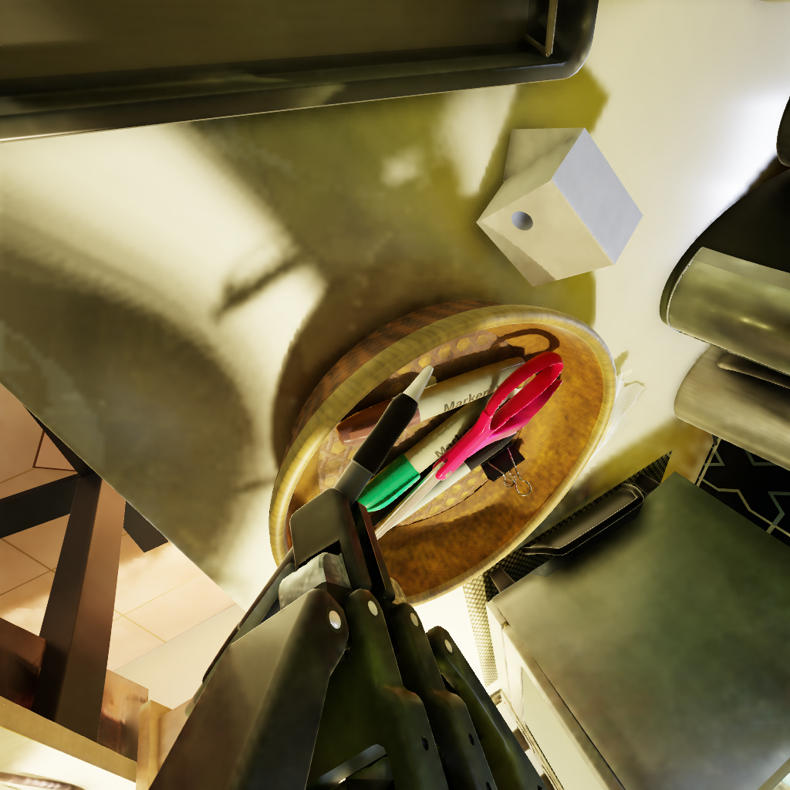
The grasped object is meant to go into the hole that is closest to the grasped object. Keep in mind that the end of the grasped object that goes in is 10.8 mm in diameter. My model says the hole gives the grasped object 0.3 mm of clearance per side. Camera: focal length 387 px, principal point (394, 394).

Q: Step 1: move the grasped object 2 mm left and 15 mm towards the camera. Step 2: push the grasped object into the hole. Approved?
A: No. That move goes the wrong way. Move the grasped object 2 mm left and 15 mm away from the camera. Then guide it straight in.

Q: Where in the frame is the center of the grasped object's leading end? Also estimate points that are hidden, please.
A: (431, 367)

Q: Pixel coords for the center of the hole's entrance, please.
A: (522, 221)

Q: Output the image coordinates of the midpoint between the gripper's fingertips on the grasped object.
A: (329, 511)

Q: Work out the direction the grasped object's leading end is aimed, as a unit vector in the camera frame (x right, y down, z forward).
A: [0.56, -0.80, 0.21]

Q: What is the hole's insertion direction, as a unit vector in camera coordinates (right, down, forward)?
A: [0.54, -0.81, 0.20]

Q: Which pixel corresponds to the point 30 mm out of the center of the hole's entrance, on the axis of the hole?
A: (491, 266)

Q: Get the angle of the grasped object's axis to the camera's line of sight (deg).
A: 72

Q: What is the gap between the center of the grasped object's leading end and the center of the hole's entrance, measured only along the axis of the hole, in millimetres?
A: 93

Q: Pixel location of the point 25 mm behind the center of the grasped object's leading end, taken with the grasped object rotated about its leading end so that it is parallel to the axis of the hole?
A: (397, 418)

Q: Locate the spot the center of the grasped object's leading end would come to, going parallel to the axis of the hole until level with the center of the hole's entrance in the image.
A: (538, 203)
